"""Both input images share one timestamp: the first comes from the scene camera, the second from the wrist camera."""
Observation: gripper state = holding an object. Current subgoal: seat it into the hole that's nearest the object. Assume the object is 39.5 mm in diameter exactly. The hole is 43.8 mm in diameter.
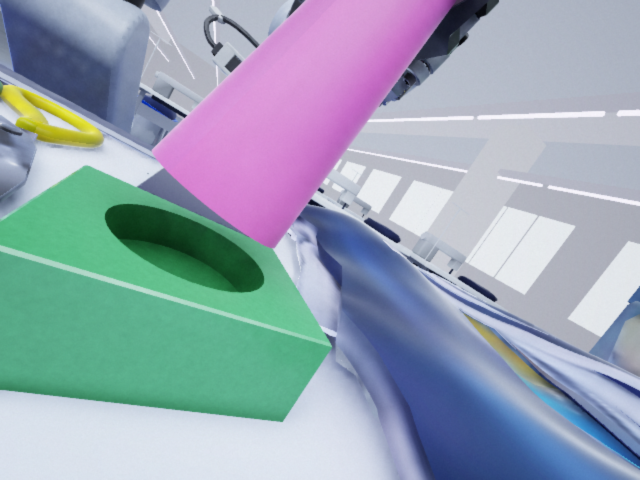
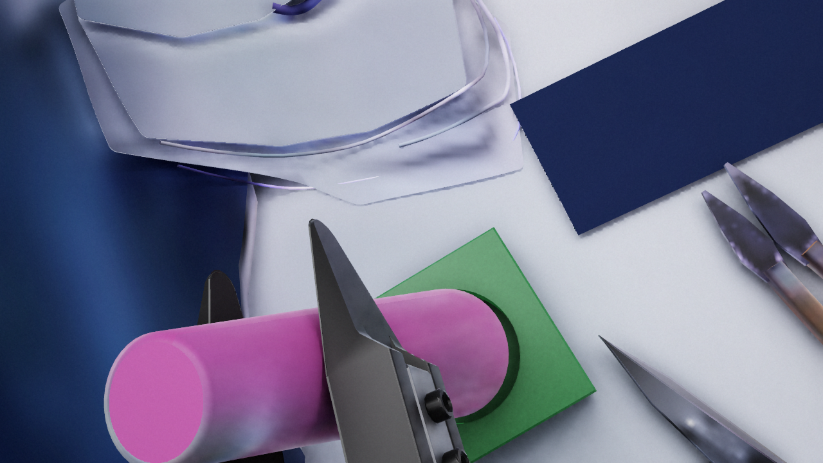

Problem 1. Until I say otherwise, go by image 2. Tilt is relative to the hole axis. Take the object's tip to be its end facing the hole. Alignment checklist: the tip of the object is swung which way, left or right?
right
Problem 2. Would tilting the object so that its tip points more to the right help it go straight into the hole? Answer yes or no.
no
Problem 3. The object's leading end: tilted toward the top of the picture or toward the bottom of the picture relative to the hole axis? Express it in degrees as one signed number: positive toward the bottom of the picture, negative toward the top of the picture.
-7
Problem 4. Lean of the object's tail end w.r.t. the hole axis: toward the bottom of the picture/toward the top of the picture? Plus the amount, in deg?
7° down
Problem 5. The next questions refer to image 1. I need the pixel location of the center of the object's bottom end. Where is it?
(219, 201)
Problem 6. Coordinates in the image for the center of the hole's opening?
(194, 245)
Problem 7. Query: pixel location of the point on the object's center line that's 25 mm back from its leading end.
(278, 131)
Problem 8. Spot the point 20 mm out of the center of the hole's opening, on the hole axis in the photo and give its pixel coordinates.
(228, 182)
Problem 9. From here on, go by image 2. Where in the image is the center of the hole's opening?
(452, 355)
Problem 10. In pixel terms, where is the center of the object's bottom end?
(446, 352)
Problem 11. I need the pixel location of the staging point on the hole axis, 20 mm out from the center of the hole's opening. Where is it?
(443, 350)
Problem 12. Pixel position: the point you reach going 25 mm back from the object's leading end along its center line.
(417, 357)
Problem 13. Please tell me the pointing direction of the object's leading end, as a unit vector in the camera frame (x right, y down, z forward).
[0.36, 0.11, 0.93]
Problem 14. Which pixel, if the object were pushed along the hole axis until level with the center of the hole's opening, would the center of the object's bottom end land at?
(452, 355)
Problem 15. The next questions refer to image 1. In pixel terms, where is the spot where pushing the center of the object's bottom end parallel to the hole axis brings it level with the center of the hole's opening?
(194, 245)
